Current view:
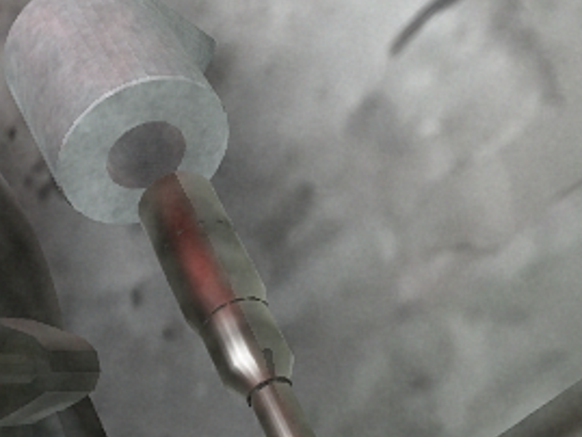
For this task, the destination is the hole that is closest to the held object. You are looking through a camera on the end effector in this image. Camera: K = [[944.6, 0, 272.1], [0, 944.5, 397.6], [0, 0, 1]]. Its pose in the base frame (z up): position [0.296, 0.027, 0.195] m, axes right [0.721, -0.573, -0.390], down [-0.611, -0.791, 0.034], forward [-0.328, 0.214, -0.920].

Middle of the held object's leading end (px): (173, 199)
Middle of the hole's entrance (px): (146, 156)
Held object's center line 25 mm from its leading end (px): (223, 299)
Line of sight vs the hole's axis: 46 degrees
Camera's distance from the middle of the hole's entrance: 18.4 cm
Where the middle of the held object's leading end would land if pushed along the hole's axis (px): (153, 163)
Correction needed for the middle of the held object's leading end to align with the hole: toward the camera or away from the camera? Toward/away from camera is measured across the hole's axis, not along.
Toward
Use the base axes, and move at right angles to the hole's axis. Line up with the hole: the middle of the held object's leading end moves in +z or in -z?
+z
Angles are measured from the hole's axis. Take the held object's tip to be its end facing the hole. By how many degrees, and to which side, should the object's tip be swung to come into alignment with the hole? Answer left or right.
3 degrees, left
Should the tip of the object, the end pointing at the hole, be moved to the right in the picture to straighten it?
No
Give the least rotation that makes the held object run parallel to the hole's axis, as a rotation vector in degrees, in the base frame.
[1, 1, 3]
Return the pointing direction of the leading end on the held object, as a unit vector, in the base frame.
[0.05, 0.95, -0.31]
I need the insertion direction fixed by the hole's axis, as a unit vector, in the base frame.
[0.00, 0.96, -0.29]
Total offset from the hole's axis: 0.003 m
